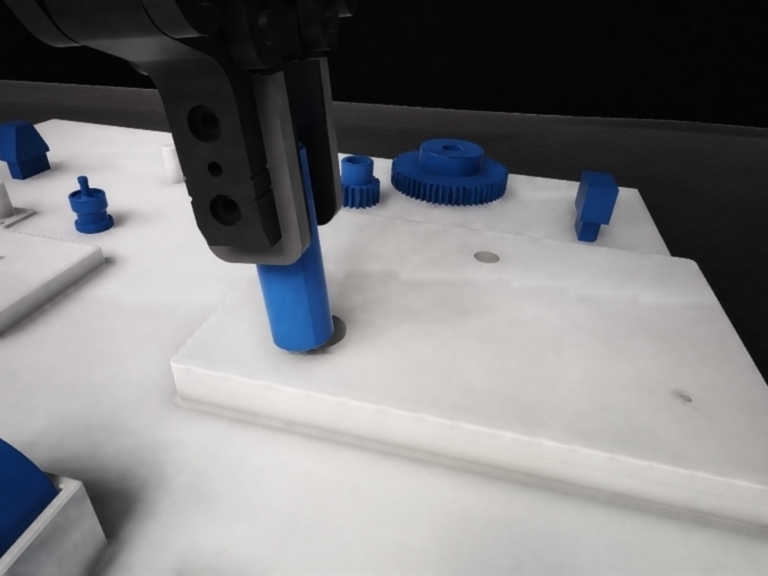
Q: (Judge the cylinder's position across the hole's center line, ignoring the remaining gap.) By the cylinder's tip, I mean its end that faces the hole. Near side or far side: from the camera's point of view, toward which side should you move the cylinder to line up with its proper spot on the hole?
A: Far side
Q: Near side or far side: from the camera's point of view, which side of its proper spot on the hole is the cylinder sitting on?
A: Near side
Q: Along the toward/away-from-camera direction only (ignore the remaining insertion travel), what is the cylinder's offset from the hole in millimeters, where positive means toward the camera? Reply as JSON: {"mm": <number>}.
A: {"mm": 6.4}
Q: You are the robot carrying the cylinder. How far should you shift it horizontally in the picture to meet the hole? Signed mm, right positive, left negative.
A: +3.5 mm
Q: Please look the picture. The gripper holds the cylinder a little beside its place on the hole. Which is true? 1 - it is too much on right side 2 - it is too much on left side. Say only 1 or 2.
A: 2
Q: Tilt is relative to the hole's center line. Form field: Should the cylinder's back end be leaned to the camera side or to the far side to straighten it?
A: The back end should be leaned 4° to the camera side.
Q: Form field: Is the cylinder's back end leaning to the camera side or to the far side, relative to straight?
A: The back end leans 4° to the far side.
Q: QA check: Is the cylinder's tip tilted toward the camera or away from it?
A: The tip is tilted 4° toward the camera.
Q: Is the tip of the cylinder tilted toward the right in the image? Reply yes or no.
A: yes
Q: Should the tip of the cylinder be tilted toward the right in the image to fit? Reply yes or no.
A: no
